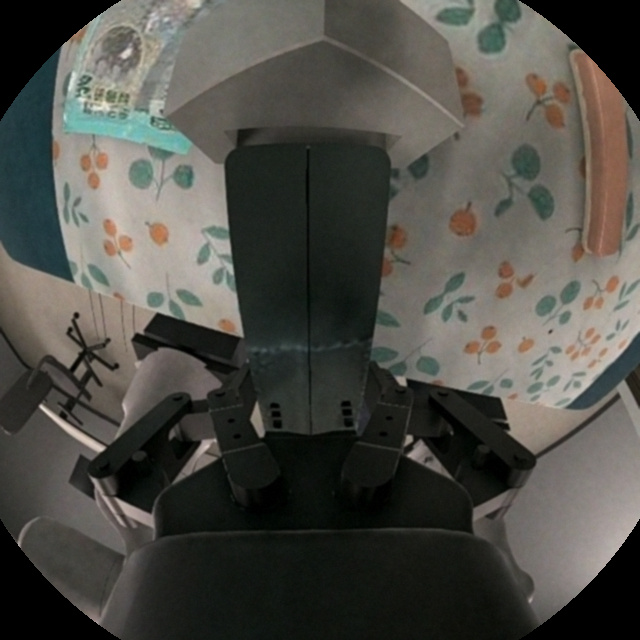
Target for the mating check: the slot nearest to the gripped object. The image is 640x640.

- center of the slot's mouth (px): [312, 137]
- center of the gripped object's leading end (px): [307, 144]
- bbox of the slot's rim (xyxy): [223, 130, 402, 152]
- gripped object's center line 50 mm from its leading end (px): [307, 263]
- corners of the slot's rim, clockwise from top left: [223, 130], [402, 136], [387, 152], [235, 148]
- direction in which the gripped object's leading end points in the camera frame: [0.01, -0.85, -0.52]
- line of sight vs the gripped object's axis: 83°
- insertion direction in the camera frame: [0.02, -0.96, -0.26]
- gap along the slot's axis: 0.0037 m
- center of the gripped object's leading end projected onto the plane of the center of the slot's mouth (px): [308, 136]

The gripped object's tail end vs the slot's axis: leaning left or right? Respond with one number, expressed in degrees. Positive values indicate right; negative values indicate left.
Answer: +1

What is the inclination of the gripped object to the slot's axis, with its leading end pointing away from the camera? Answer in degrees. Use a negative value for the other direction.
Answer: -16

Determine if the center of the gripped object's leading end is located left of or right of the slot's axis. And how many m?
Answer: left, 0.0019 m

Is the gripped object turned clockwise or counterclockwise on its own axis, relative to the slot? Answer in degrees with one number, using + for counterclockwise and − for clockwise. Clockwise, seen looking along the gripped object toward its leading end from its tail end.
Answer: 0
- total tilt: 16°
